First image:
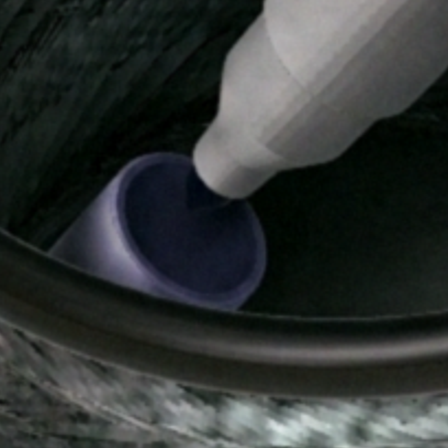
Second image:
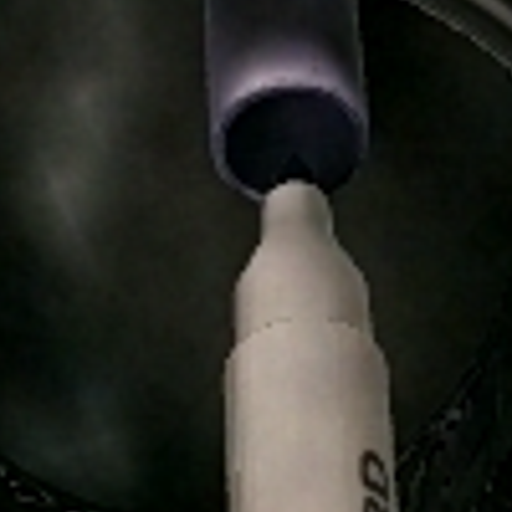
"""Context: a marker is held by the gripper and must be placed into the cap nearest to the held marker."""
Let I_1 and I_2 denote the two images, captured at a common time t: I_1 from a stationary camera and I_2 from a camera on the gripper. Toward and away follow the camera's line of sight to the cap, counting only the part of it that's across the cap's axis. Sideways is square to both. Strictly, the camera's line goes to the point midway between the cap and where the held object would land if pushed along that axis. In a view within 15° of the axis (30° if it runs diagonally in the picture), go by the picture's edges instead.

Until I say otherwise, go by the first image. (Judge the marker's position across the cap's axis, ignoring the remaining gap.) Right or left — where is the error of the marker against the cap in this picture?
Left
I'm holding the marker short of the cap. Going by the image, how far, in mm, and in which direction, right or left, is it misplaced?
1.4 mm, left
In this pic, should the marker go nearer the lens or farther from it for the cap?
Farther
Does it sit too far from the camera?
No.
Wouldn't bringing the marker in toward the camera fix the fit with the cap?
No
